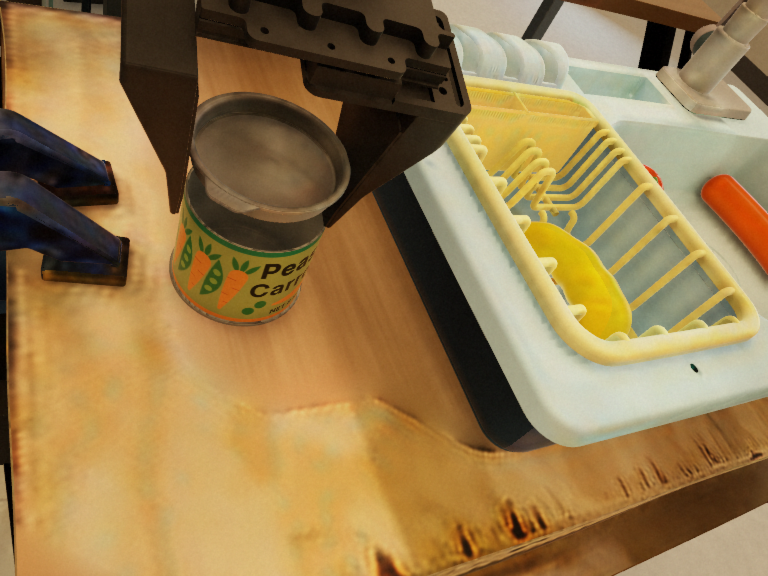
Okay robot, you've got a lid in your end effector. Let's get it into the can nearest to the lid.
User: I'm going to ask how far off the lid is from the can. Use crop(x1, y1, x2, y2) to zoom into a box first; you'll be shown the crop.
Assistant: crop(100, 10, 410, 320)
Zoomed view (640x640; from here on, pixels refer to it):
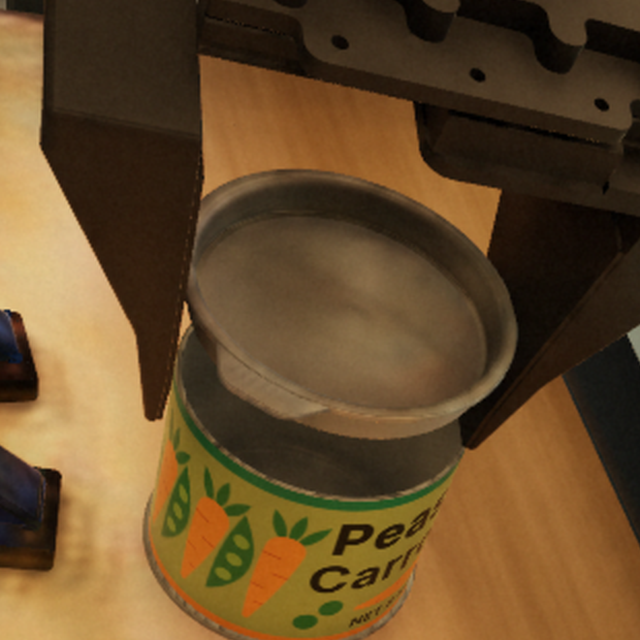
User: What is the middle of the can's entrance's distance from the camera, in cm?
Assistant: 27.0 cm
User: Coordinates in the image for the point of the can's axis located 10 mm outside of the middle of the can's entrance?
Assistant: x=339, y=353
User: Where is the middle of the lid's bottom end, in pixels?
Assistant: x=344, y=321
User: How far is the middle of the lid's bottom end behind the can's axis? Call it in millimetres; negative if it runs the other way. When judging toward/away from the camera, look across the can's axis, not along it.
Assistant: -8
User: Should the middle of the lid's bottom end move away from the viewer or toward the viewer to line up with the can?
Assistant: away
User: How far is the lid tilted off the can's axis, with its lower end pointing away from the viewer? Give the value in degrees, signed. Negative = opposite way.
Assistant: 2.4
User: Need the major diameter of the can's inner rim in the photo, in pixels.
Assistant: 292 px
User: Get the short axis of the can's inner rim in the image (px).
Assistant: 193 px
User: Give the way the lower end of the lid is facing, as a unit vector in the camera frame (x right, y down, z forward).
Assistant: [-0.39, 0.56, 0.74]
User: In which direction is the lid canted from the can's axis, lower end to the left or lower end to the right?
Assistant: left
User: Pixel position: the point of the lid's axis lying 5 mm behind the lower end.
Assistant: x=350, y=303
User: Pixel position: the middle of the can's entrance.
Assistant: x=329, y=387
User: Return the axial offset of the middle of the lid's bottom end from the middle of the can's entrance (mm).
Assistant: 25 mm
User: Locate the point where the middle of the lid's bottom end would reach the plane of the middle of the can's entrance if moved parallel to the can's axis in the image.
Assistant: x=318, y=410
